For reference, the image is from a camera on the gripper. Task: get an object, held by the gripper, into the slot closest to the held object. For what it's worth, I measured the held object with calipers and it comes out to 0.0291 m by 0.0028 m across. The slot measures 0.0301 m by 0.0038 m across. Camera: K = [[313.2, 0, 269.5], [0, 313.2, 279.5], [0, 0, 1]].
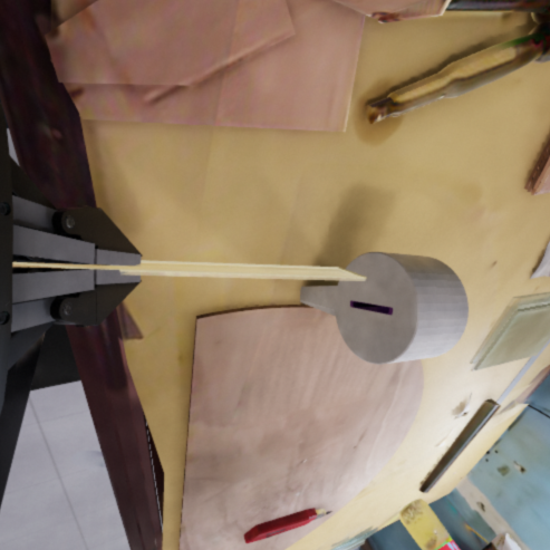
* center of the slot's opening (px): (369, 307)
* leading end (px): (353, 273)
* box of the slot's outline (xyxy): [352, 301, 389, 314]
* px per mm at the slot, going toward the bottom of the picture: 1.6
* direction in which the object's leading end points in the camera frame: [0.96, 0.02, 0.28]
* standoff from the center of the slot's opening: 13 mm
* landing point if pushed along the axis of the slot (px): (370, 274)
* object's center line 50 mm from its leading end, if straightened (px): (280, 270)
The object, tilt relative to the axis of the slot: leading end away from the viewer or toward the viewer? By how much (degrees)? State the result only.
toward, 11 degrees
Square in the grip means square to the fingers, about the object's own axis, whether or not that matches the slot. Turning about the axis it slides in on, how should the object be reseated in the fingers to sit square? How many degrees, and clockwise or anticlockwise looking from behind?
11 degrees anticlockwise
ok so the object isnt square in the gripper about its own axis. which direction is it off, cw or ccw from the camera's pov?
cw
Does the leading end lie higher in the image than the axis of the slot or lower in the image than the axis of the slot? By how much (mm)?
higher, 20 mm
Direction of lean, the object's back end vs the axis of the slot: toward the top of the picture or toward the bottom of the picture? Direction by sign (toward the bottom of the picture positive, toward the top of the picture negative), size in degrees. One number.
0
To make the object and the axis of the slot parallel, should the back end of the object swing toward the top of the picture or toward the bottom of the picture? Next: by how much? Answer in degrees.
0 degrees
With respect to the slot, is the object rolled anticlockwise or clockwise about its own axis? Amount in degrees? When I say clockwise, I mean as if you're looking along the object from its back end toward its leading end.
clockwise, 10 degrees
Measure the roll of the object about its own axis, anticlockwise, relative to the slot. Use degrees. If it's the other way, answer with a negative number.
-10
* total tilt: 11 degrees
